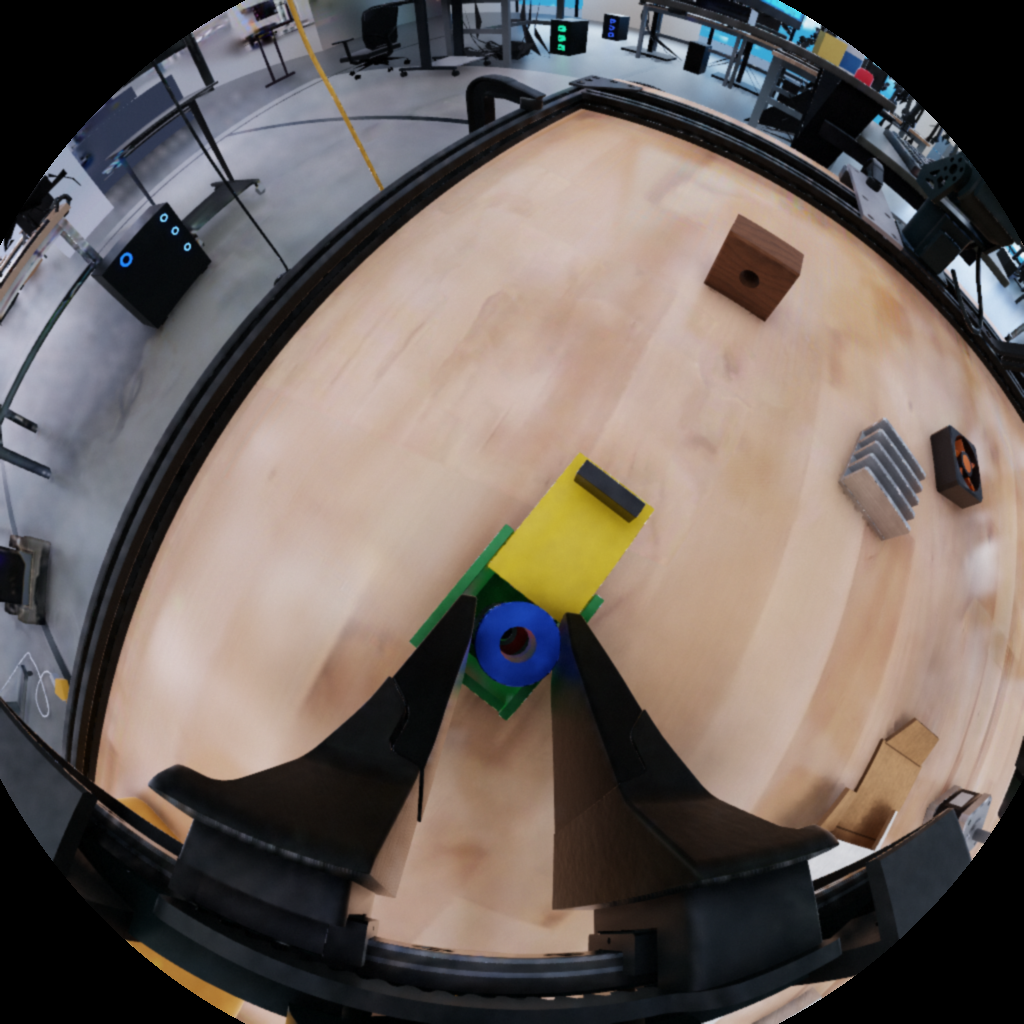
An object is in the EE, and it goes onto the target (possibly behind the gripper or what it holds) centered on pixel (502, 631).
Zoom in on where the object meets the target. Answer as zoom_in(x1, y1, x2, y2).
zoom_in(430, 540, 590, 700)
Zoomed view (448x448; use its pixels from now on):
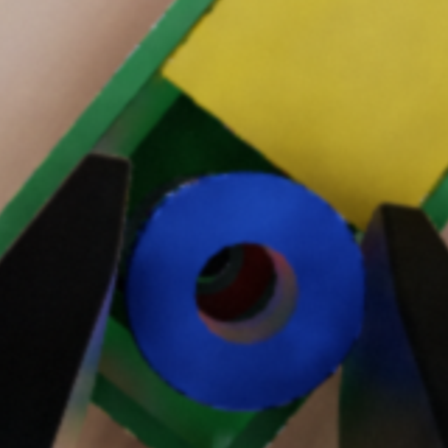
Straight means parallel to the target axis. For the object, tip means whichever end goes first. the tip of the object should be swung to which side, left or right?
right
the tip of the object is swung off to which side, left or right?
left
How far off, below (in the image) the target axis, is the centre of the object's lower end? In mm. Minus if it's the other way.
1
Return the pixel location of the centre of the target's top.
(203, 255)
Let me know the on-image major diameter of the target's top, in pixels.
170 px
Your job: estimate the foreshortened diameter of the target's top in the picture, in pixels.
163 px
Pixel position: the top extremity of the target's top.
(203, 171)
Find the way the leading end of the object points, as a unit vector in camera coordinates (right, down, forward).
[-0.09, 0.23, 0.97]
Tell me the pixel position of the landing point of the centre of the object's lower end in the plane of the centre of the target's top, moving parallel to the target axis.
(233, 263)
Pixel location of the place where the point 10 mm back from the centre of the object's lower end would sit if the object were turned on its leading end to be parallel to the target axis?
(230, 288)
